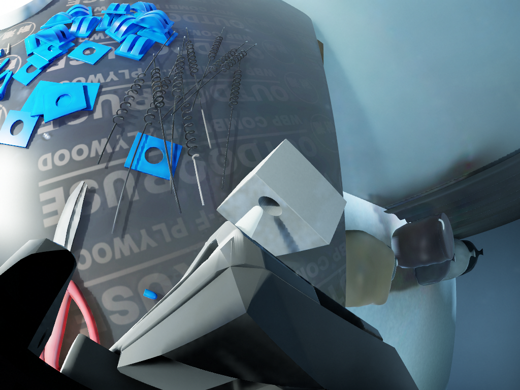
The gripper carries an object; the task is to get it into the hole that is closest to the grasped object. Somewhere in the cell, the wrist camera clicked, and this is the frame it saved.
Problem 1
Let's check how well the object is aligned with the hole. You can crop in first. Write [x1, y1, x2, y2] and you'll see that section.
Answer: [210, 160, 310, 260]
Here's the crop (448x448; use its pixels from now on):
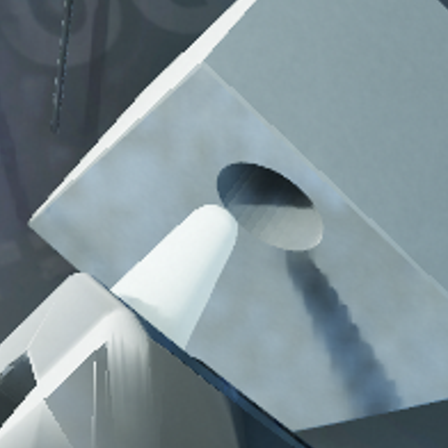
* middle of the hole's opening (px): (268, 207)
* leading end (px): (222, 215)
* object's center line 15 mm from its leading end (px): (159, 301)
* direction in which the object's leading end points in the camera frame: [0.50, -0.66, 0.56]
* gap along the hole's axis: 7.6 mm
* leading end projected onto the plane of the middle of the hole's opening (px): (252, 175)

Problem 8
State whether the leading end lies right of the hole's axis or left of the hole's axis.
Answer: left

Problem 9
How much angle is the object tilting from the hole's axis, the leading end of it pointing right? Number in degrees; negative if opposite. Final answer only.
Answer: -1

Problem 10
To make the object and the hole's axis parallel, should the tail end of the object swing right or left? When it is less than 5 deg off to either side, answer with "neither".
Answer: neither

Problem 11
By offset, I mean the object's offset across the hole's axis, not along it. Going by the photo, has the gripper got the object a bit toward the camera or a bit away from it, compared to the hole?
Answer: A bit toward the camera, 4.0 mm.

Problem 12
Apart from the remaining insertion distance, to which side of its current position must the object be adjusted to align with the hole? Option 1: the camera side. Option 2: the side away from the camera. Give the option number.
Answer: 2
